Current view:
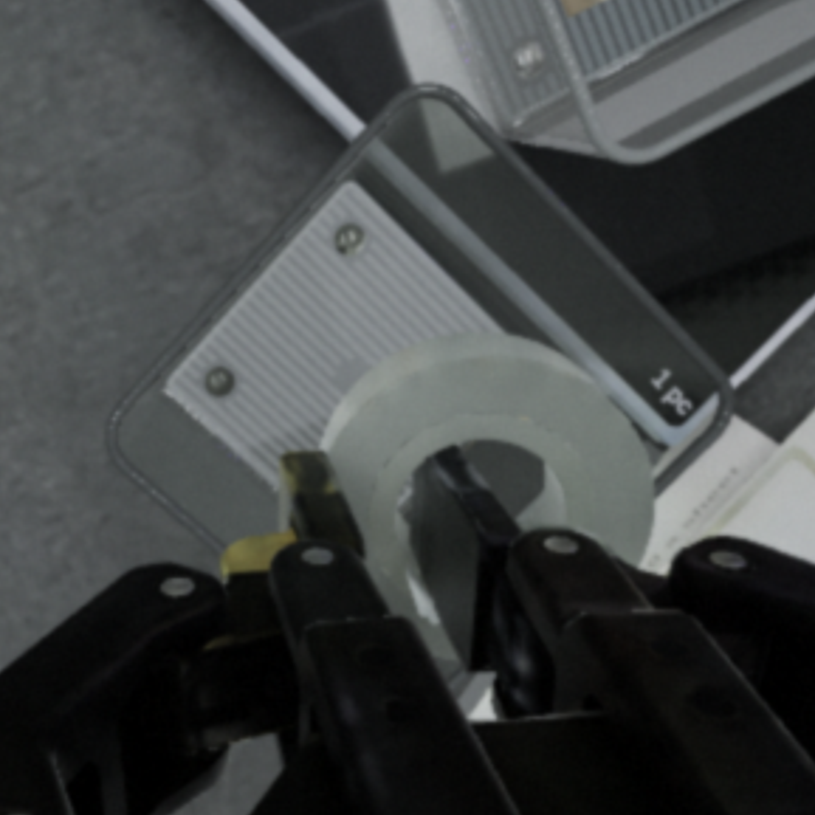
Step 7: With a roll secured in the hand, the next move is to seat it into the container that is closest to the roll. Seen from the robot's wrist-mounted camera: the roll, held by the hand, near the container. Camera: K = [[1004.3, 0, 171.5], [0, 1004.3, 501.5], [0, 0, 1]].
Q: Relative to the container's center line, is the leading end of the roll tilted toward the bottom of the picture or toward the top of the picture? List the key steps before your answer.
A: Leading end at (466, 479)
10 mm back along its center line: (473, 499)
If it were straight, that would be at (485, 492)
The difference has a component of 6.4 px toward the bottom of the picture
At about 5.66 px/mm, that's 6.4 / 5.66 = 1.1 mm
Its back end leans asin(1.1 / 10) = 6° that way, so its leading end points toward the top of the picture
=> Up

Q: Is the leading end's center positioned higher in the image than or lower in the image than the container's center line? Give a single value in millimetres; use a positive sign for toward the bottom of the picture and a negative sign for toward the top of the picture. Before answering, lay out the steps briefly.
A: Leading end at (466, 479), container at (422, 423)
Gap along the axis ≈ 29.9 mm
Pushed straight in, it lands at (421, 445)
Its miss has a component of 22.3 px toward the bottom of the picture
Scale that way ≈ 4.72 px/mm
Offset = 22.3 / 4.72 = 4.7 mm
=> 4.7

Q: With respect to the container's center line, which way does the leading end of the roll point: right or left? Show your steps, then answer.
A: Leading end at (466, 479)
10 mm back along its center line: (473, 499)
If it were straight, that would be at (485, 492)
The difference has a component of 10.8 px left
At about 5.77 px/mm, that's 10.8 / 5.77 = 1.9 mm
Its back end leans asin(1.9 / 10) = 11° that way, so its leading end points right
=> Right
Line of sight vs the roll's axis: 21 degrees
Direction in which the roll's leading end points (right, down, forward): [0.15, -0.36, 0.92]
